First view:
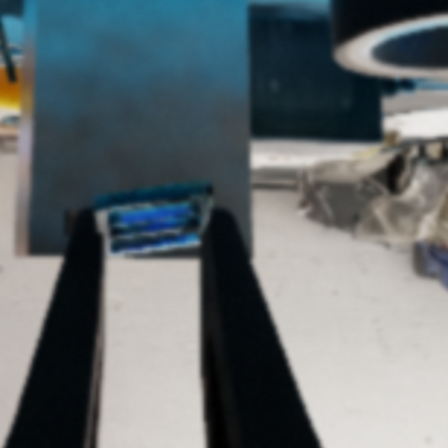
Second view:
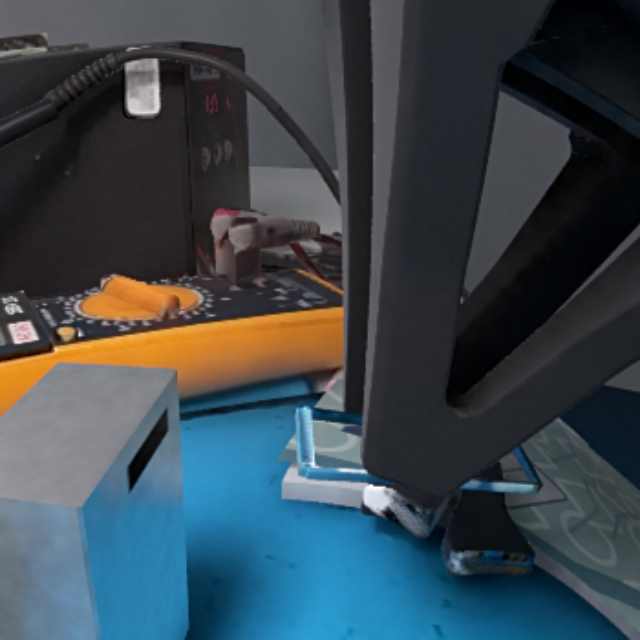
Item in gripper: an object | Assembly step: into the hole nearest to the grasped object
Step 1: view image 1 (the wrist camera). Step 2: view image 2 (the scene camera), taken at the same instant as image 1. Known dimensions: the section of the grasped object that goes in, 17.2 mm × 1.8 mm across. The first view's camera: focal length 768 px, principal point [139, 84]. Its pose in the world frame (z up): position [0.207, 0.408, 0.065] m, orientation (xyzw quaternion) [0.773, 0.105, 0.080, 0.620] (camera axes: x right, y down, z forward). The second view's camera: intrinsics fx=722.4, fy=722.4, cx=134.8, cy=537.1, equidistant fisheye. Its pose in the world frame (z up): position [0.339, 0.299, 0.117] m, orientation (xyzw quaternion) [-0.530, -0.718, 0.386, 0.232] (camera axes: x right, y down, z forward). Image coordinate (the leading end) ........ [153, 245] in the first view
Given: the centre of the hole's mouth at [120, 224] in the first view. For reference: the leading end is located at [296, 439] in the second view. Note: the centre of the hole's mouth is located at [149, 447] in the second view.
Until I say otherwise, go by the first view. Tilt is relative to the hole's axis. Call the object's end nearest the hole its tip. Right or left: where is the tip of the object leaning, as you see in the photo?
right

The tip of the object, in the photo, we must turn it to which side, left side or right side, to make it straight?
left

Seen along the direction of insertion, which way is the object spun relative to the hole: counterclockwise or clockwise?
It's spun counterclockwise.

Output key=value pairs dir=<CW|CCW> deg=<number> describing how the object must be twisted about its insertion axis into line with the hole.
dir=CW deg=7

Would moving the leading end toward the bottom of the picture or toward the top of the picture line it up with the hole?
Up

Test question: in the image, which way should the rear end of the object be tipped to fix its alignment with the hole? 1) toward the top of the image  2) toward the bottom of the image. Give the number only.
2

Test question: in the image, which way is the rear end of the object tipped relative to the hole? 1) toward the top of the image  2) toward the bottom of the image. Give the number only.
1

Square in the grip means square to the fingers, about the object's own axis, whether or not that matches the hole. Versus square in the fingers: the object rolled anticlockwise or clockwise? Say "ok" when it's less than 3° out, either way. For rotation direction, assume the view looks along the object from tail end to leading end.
Anticlockwise
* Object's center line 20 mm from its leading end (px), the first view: [166, 222]
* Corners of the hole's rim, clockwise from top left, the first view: [68, 210], [170, 213], [170, 236], [68, 235]
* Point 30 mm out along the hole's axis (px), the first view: [165, 216]
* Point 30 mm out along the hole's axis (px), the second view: [334, 468]
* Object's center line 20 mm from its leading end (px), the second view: [420, 458]
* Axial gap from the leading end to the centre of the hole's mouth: 23.9 mm
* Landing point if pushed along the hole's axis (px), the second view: [148, 424]
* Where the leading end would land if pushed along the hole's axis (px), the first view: [118, 246]

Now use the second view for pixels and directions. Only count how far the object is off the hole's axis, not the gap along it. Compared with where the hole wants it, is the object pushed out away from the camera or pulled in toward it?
Pulled in
